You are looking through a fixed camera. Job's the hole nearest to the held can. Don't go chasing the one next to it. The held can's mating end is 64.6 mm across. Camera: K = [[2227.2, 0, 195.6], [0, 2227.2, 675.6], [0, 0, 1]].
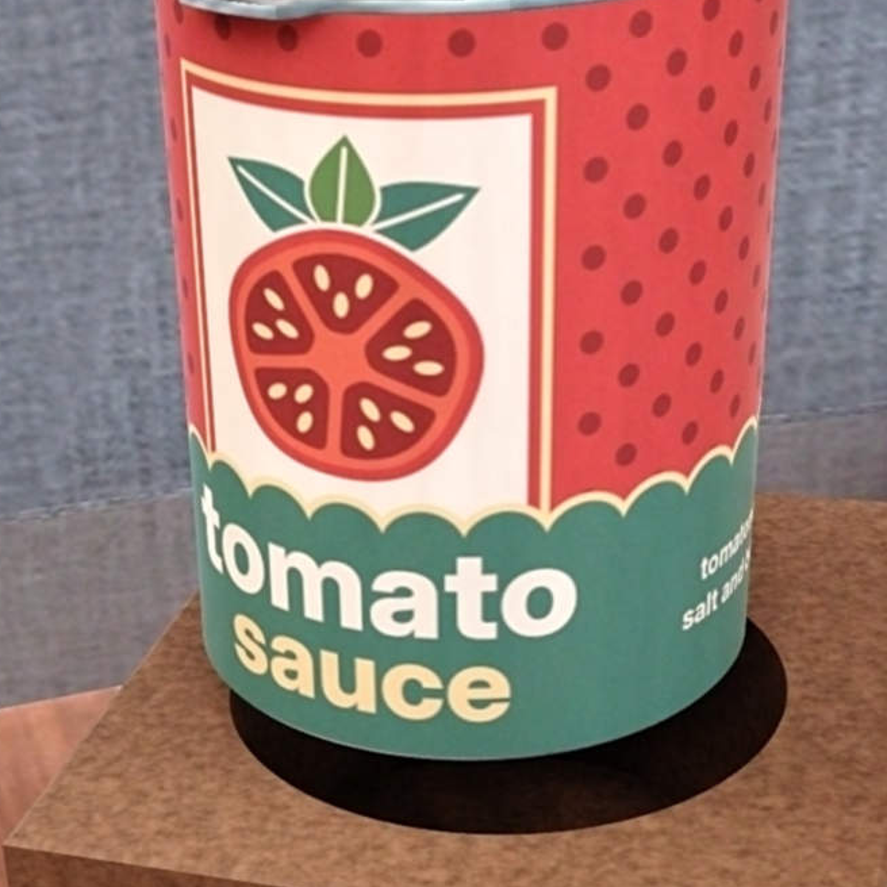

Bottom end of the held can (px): (469, 619)
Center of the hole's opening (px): (502, 678)
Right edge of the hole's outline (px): (785, 672)
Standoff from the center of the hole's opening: 5 mm
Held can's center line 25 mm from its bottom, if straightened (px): (464, 429)
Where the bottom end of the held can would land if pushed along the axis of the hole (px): (470, 653)

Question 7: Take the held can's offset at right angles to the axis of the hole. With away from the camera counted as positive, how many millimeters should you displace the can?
-6 mm

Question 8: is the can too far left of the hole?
yes

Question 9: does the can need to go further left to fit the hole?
no

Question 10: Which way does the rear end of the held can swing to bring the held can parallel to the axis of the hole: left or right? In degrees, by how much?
0.9 degrees left

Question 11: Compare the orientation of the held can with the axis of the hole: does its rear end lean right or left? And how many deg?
0.9 degrees right

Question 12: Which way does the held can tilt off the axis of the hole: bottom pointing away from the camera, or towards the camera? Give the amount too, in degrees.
0.0 degrees

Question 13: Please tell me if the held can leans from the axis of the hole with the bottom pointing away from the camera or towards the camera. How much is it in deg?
0.0 degrees
